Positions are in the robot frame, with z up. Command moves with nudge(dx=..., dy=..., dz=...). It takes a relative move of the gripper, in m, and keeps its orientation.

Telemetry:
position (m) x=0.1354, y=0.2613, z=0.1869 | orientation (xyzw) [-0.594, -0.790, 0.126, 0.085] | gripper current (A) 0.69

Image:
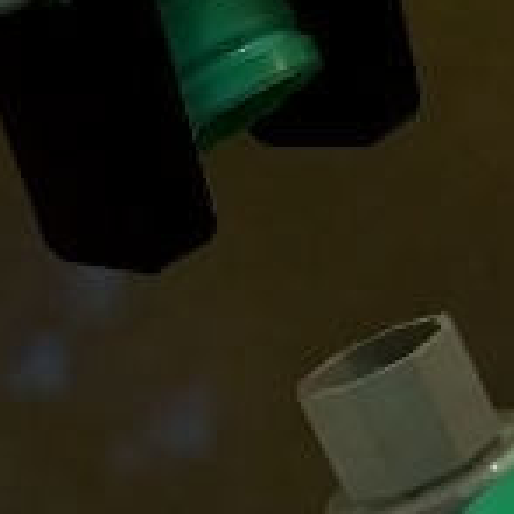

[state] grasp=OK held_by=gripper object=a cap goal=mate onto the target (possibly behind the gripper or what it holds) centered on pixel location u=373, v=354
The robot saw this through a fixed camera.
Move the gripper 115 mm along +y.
nudge(dx=0.0000, dy=0.1150, dz=0.0000)
